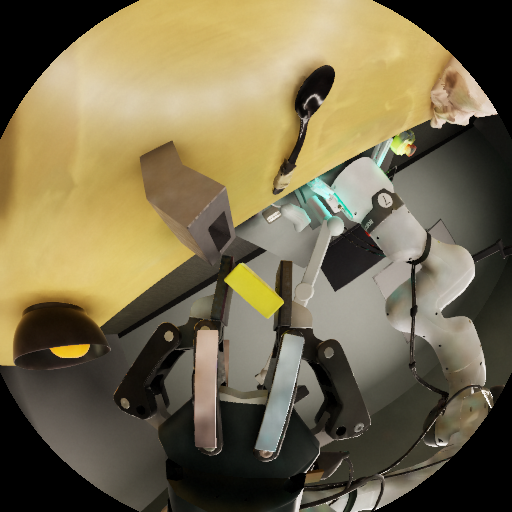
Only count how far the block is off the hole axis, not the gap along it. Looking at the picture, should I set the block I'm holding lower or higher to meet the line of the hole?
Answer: higher
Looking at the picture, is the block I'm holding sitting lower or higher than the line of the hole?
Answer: lower
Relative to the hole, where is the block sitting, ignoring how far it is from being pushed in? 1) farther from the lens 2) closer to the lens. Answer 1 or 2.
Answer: 2
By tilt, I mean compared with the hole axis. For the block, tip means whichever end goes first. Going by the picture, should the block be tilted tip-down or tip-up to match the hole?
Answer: tip-down
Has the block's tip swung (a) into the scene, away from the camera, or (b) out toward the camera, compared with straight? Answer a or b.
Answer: b
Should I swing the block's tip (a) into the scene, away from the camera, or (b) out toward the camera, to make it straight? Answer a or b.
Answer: a
